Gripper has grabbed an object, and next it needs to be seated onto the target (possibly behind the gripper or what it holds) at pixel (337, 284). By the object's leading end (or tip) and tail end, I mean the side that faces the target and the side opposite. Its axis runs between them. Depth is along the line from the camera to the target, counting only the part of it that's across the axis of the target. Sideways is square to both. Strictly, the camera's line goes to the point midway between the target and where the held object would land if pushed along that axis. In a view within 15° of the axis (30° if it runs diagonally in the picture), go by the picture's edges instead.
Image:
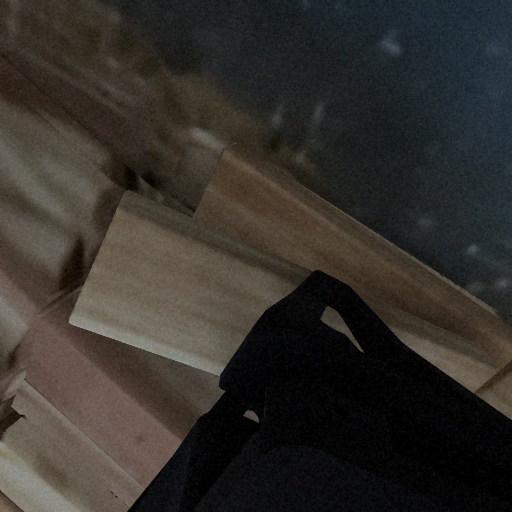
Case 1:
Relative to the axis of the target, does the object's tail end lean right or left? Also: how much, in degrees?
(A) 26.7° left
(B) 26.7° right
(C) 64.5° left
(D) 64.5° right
B
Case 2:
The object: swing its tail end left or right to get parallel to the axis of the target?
Left
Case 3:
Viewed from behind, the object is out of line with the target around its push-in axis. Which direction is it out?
Clockwise
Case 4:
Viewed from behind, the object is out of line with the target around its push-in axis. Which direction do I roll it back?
Counterclockwise
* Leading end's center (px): (292, 323)
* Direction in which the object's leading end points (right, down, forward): [-0.05, -0.52, 0.85]
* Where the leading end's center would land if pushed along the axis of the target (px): (323, 276)
